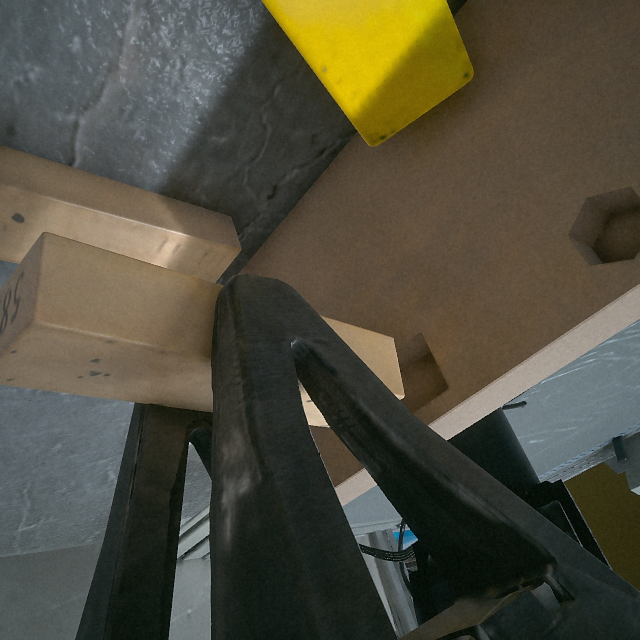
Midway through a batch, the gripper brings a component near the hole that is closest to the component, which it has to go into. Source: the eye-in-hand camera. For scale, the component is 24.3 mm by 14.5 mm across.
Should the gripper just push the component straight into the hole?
Not yet. Tilt the component's rear end 5 degrees toward the bottom of the picture, pivoting on its leading end. Roll it 12 degrees counterclockwise, as seen from its rear end. Then push it straight in.
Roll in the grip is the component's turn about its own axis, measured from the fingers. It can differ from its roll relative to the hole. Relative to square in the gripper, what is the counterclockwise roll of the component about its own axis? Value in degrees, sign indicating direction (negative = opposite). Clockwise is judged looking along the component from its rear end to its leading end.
-10
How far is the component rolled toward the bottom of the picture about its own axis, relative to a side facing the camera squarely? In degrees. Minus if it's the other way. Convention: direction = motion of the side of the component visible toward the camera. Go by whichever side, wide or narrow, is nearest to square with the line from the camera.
-27
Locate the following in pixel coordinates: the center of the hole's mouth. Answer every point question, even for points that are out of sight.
[397, 386]
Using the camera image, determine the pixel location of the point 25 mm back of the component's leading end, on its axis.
[276, 366]
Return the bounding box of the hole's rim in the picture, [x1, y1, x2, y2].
[353, 330, 449, 440]
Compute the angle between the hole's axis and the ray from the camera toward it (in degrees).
40
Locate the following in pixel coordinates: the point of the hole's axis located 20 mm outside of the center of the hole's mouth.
[340, 381]
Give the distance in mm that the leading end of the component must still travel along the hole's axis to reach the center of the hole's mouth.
13.7 mm
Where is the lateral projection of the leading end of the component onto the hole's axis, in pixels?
[359, 383]
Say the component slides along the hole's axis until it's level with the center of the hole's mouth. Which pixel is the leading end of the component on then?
[398, 387]
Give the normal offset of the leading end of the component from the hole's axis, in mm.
0.3
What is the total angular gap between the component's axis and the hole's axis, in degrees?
5
